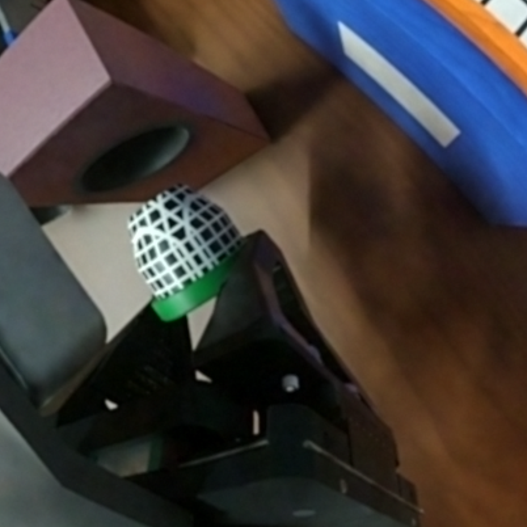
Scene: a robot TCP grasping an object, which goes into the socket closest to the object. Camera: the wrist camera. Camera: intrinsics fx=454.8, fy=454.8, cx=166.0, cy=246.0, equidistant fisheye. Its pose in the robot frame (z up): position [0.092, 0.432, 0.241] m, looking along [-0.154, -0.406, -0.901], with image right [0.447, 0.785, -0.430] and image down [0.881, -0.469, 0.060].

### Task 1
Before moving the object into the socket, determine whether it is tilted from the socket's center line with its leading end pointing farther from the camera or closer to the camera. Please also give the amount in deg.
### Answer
closer, 10°

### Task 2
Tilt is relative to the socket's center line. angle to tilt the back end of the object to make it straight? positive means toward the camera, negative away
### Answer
+10°

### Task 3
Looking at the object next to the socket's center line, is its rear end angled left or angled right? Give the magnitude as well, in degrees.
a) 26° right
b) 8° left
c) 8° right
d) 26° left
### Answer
c

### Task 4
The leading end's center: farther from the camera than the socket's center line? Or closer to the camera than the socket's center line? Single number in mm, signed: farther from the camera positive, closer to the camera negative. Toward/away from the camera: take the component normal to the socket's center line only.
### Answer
2.4

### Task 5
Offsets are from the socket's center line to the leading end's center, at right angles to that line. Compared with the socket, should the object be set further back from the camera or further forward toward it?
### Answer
Further forward

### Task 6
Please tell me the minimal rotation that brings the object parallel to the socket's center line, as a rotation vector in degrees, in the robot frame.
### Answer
[0, -12, -3]

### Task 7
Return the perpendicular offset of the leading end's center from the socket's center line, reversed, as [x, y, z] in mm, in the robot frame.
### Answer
[0.0, 1.4, 2.1]

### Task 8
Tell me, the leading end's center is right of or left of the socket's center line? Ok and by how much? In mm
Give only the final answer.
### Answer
left, 0.5 mm

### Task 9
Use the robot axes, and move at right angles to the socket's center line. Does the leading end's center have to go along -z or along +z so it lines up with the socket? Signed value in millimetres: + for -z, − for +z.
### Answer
-2.1
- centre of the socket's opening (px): (135, 161)
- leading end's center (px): (154, 201)
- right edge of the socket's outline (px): (188, 134)
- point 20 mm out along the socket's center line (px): (159, 207)
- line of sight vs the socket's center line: 70°
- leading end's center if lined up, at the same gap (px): (155, 199)
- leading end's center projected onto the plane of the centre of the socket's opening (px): (135, 163)
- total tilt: 13°
